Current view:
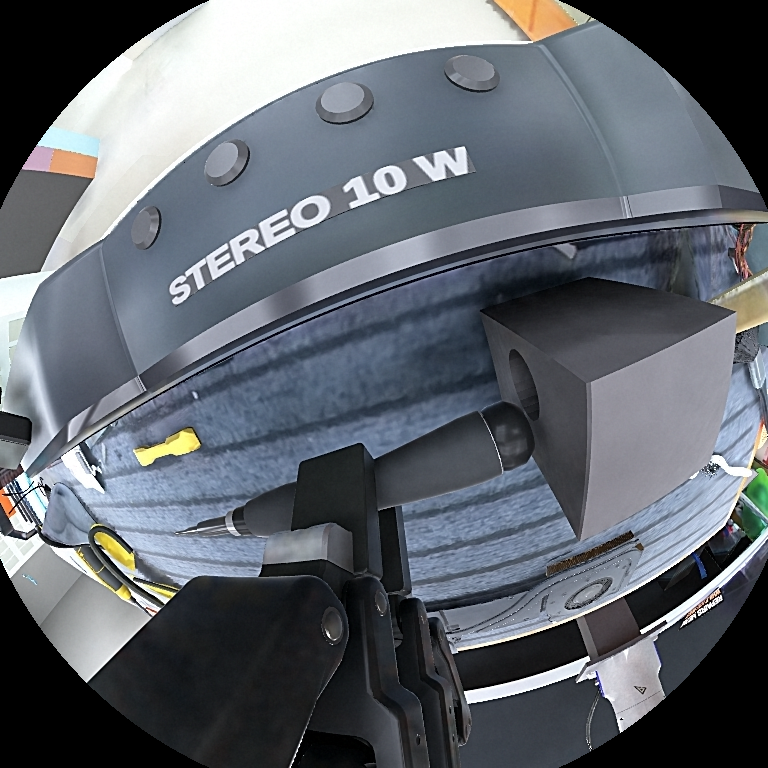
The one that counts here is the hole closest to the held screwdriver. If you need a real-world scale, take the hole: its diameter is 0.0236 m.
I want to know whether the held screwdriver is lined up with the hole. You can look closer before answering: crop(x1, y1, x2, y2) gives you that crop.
crop(290, 240, 610, 560)
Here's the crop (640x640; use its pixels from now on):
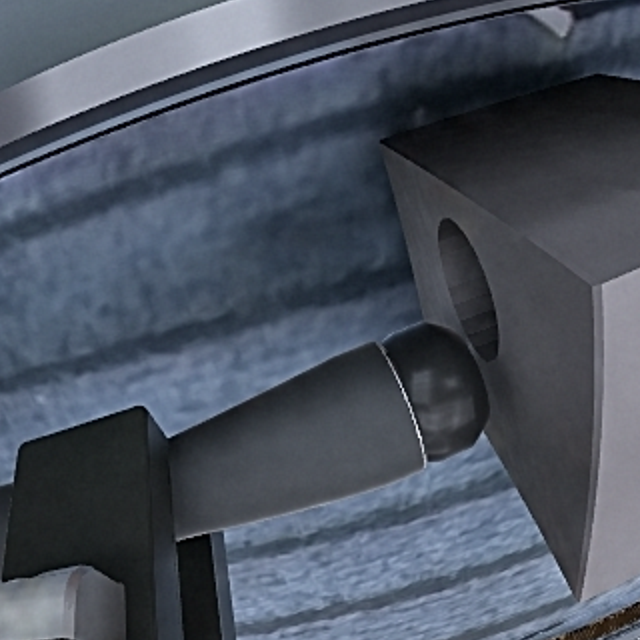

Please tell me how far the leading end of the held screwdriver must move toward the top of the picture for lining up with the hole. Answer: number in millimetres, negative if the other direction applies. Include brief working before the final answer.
Leading end at [474, 371], hole at [467, 290]
Gap along the axis ≈ 3.2 mm
Pushed straight in, it lands at [493, 364]
Its miss has a component of 78.5 px toward the bottom of the picture
Scale that way ≈ 6.49 px/mm
Offset = 78.5 / 6.49 = 12.1 mm
So: 12.1

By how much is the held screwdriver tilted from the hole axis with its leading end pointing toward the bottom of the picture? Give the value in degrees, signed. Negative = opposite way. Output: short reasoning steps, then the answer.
Leading end at [474, 371]
30 mm back along its center line: [293, 447]
If it were straight, that would be at [289, 433]
The difference has a component of 14.3 px toward the bottom of the picture
At about 6.53 px/mm, that's 14.3 / 6.53 = 2.2 mm
Its rear end leans asin(2.2 / 30) = 4° that way, so its leading end points toward the top of the picture
So: -4

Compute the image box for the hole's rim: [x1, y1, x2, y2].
[438, 217, 499, 363]

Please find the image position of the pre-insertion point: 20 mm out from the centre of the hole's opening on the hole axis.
[348, 331]

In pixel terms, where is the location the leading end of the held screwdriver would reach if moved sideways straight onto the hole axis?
[448, 297]
